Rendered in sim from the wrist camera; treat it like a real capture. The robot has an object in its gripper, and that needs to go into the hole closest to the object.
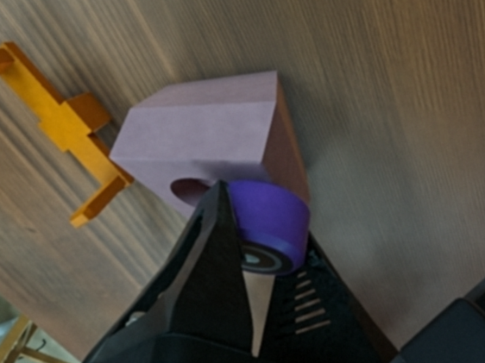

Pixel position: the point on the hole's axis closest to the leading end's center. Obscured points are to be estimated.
[213, 205]

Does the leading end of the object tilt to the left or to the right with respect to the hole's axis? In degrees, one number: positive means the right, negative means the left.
0

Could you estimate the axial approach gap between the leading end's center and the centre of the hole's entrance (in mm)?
3.2

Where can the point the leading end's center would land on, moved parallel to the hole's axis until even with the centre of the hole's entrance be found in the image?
[262, 198]

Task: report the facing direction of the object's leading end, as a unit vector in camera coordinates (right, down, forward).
[0.21, -0.86, 0.47]

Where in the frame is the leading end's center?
[261, 204]

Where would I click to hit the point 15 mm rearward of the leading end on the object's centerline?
[254, 233]

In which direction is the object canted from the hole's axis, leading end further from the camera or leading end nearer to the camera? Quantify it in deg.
7° further

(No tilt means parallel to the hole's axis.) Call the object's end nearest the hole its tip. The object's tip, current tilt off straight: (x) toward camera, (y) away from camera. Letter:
y

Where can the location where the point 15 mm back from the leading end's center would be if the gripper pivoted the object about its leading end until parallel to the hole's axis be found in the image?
[254, 234]

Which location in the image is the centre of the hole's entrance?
[214, 200]

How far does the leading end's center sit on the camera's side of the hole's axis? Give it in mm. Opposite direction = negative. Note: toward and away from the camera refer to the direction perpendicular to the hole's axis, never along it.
19.5

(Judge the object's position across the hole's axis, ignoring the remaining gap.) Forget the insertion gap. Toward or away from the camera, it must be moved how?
Away from the camera

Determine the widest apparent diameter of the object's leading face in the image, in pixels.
93

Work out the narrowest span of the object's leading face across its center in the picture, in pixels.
45

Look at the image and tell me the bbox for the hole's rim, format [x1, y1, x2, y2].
[170, 177, 259, 218]
